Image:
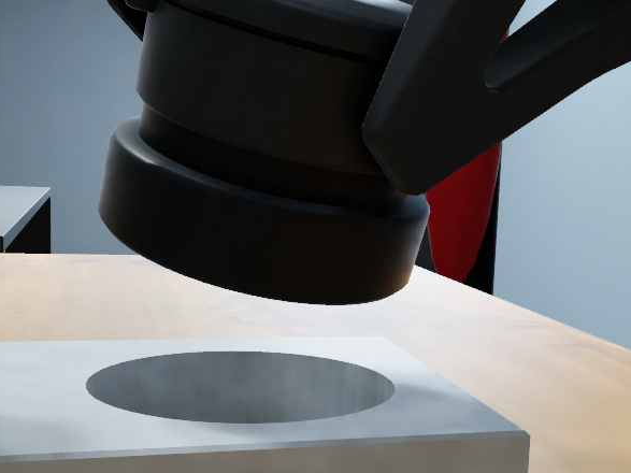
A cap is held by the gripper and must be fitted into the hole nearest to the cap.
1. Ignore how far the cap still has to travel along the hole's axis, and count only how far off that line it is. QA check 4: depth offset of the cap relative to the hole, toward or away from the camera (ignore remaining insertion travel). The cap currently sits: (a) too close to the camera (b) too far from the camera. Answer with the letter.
a
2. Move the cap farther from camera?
Yes
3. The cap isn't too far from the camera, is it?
No, it isn't.
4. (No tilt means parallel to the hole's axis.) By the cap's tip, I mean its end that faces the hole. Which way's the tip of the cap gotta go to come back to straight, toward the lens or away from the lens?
Toward
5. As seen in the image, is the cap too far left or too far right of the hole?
Too far right
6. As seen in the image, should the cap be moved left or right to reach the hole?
Left
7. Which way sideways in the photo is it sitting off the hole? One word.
right
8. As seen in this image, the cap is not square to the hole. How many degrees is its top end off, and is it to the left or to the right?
11 degrees, to the right
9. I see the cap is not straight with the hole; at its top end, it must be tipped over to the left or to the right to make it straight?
It must be tipped to the left.
